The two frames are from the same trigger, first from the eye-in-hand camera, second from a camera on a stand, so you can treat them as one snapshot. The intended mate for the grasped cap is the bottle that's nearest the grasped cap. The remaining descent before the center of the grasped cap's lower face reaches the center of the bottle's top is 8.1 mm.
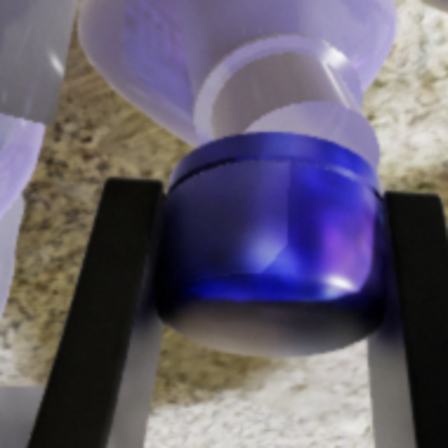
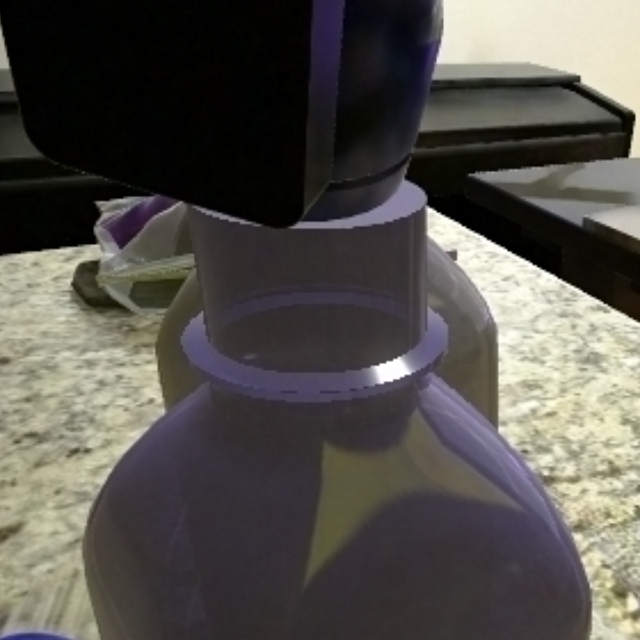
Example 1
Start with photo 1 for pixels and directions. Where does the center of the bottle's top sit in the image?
[303, 170]
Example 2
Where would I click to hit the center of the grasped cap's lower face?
[275, 195]
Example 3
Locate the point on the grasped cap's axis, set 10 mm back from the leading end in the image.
[272, 259]
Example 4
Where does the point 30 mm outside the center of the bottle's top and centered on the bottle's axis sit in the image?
[364, 325]
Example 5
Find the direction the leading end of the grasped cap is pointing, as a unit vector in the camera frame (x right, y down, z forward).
[0.03, -0.78, 0.62]
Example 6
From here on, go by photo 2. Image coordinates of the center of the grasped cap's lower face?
[255, 123]
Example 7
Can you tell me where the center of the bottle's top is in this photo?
[310, 192]
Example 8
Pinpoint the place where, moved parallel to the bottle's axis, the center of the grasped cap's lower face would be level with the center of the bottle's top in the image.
[264, 204]
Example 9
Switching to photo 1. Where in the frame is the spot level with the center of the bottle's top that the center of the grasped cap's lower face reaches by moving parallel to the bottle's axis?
[265, 161]
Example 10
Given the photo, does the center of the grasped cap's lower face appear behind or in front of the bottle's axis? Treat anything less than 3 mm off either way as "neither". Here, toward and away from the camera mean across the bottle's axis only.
In front
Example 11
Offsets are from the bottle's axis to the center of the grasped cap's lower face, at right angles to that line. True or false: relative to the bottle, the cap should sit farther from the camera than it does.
True
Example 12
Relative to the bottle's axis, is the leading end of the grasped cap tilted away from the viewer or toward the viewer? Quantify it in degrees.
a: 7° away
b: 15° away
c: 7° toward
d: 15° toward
d
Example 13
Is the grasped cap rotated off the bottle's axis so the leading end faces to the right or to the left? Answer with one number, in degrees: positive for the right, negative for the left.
18
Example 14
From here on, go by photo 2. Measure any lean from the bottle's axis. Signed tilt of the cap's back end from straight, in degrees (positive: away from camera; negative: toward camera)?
-20°
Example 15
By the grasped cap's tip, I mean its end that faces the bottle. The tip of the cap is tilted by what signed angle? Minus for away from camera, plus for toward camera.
-20°
